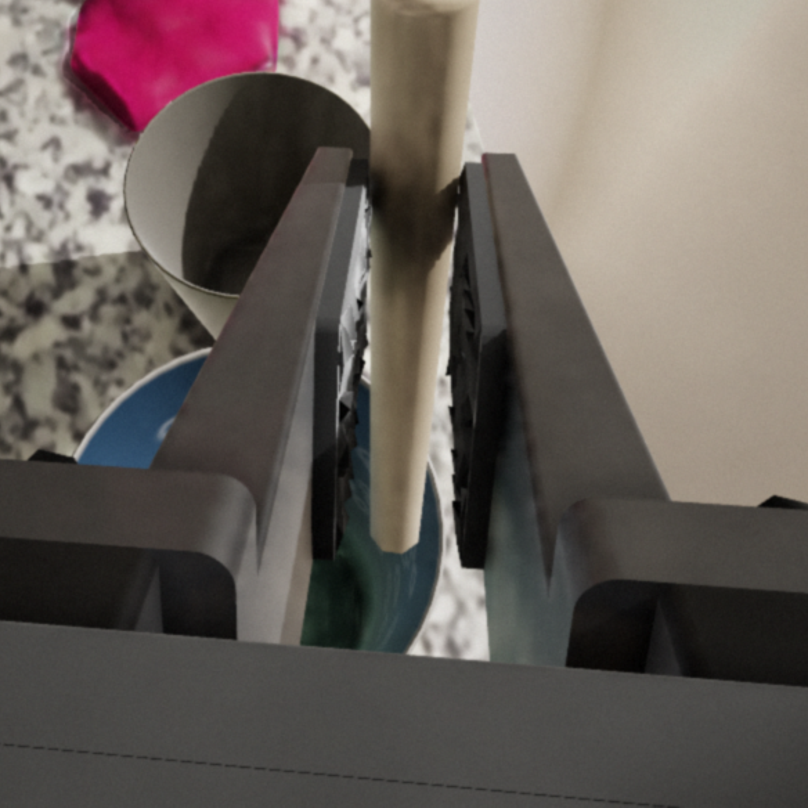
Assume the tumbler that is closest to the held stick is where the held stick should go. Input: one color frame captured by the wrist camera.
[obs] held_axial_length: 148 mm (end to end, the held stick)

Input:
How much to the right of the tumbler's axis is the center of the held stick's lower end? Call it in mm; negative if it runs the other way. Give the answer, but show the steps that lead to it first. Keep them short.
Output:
Bottom at (395, 529), tumbler at (245, 527)
Gap along the axis ≈ 12.3 mm
Pushed straight in, it lands at (393, 540)
Its miss has a component of 148.2 px right
Scale that way ≈ 4.45 px/mm
Offset = 148.2 / 4.45 = 33.3 mm
Answer: 33.3
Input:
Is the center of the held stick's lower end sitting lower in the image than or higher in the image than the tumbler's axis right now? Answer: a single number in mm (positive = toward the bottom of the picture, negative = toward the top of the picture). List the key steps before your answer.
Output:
Bottom at (395, 529), tumbler at (245, 527)
Gap along the axis ≈ 12.3 mm
Pushed straight in, it lands at (393, 540)
Its miss has a component of 13.8 px toward the bottom of the picture
Scale that way ≈ 4.5 px/mm
Offset = 13.8 / 4.5 = 3.1 mm
Answer: 3.1
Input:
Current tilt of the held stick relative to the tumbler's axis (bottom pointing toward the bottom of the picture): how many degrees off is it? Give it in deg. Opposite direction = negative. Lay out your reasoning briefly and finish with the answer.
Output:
Bottom at (395, 529)
50 mm back along its center line: (401, 428)
If it were straight, that would be at (402, 469)
The difference has a component of 41.8 px toward the top of the picture
At about 5.72 px/mm, that's 41.8 / 5.72 = 7.3 mm
Its back end leans asin(7.3 / 50) = 8° that way, so its bottom points toward the bottom of the picture
Answer: 8
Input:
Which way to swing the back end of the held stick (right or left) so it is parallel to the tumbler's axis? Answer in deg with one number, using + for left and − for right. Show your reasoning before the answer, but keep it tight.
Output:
Bottom at (395, 529)
50 mm back along its center line: (401, 428)
If it were straight, that would be at (402, 469)
The difference has a component of 0.1 px right
At about 5.88 px/mm, that's 0.1 / 5.88 = 0.0 mm
Its back end leans asin(0.0 / 50) = 0° that way
Answer: 0
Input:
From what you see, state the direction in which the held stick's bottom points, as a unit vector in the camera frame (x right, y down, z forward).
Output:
[0.05, 0.55, 0.83]
